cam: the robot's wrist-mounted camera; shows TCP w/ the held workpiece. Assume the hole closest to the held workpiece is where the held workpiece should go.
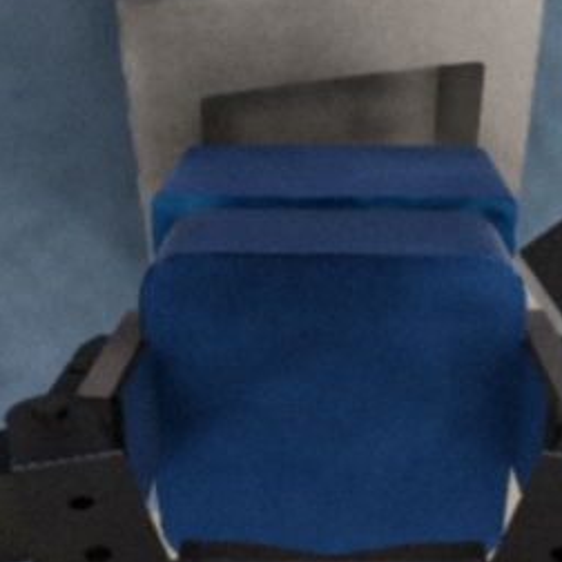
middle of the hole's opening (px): (346, 200)
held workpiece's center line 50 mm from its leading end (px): (333, 399)
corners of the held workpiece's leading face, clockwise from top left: (184, 144), (487, 146), (470, 414), (198, 412)
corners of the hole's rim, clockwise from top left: (198, 95), (485, 60), (462, 282), (220, 326)
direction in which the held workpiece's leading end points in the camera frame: [-0.01, -0.29, 0.96]
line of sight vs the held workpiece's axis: 22.2°
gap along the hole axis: 20.8 mm
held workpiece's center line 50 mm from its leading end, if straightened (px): (408, 460)
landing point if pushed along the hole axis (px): (311, 233)
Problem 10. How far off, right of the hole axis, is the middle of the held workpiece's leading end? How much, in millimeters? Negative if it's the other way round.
-10.7
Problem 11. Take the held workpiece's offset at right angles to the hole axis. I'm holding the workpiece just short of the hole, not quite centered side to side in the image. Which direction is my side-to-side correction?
Rightward.
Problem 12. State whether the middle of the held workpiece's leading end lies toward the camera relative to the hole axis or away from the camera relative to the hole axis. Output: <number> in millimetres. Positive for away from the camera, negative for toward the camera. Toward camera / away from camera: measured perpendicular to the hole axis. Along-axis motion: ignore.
4.6
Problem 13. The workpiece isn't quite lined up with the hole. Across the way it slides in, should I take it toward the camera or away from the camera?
toward
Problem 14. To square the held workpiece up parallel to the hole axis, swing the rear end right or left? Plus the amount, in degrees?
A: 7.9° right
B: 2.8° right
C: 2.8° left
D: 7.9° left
A
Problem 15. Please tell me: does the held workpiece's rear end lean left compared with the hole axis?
yes
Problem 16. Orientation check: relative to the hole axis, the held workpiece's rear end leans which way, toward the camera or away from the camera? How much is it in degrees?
toward, 22.7°
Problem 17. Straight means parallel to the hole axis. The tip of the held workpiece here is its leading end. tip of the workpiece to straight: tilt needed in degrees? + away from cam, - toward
-22.7°
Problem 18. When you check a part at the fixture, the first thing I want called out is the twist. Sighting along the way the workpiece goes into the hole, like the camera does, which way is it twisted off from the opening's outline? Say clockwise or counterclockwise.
clockwise
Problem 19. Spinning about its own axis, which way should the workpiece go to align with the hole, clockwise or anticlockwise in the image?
It should go anticlockwise.
